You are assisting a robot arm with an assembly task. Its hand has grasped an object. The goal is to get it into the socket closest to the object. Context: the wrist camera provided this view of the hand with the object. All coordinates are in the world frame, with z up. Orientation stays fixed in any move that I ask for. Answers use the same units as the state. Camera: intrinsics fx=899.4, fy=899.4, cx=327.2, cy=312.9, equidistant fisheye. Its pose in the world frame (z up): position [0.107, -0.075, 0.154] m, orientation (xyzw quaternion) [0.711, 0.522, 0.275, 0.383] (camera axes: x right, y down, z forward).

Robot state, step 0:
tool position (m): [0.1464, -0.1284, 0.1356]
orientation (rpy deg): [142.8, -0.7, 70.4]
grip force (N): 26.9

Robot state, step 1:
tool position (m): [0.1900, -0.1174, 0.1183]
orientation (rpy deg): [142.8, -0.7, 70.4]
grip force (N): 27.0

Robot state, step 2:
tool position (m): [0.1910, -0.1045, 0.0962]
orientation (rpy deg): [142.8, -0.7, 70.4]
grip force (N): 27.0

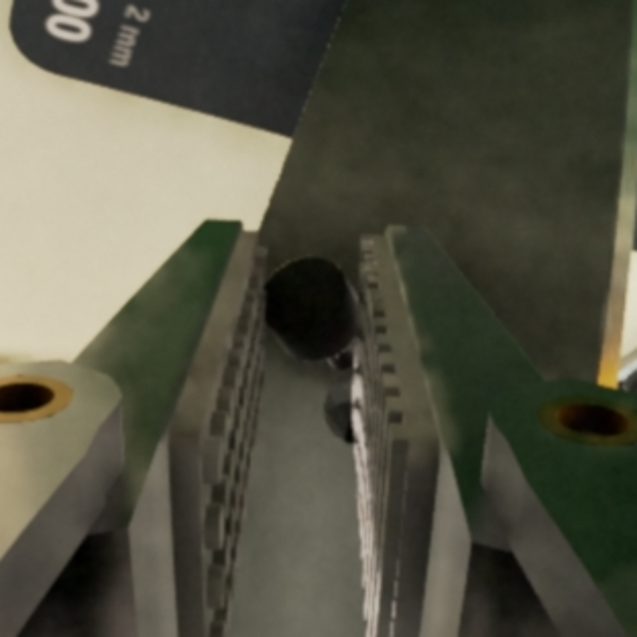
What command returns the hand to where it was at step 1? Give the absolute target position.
[0.1900, -0.1174, 0.1183]
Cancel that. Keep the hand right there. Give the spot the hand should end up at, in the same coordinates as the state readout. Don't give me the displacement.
[0.1910, -0.1045, 0.0962]
